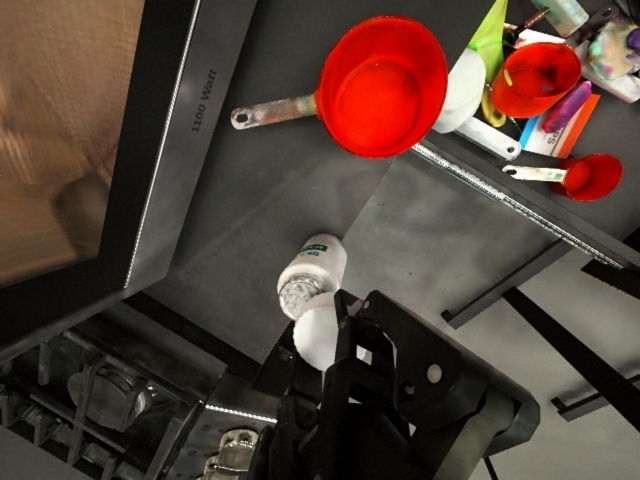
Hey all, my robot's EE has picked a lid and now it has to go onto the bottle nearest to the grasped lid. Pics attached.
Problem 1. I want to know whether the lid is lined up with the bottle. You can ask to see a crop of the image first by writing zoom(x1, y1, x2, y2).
zoom(230, 230, 420, 420)
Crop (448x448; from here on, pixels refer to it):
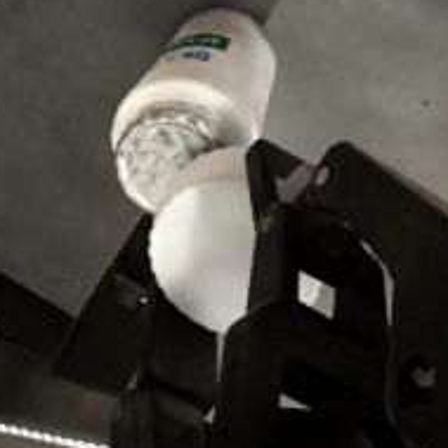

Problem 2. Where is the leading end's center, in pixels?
(242, 223)

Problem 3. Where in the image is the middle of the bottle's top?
(172, 170)

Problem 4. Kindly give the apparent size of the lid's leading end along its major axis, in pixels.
165

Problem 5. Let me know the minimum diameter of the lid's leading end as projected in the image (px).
145

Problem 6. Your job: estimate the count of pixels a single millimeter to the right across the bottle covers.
3.0

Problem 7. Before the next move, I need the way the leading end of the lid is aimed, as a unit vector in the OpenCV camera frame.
[0.19, -0.18, 0.97]

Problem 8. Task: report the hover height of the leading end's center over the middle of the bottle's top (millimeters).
6

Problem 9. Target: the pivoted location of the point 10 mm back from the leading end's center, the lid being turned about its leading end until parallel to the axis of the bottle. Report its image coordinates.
(237, 245)

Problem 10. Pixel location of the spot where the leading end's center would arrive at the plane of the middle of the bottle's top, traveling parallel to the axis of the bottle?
(245, 210)

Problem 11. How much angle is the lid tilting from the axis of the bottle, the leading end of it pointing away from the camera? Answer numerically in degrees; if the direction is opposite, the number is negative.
7

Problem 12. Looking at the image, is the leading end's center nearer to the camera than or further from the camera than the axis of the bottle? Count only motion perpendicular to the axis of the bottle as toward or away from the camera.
Further

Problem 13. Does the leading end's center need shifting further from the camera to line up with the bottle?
No
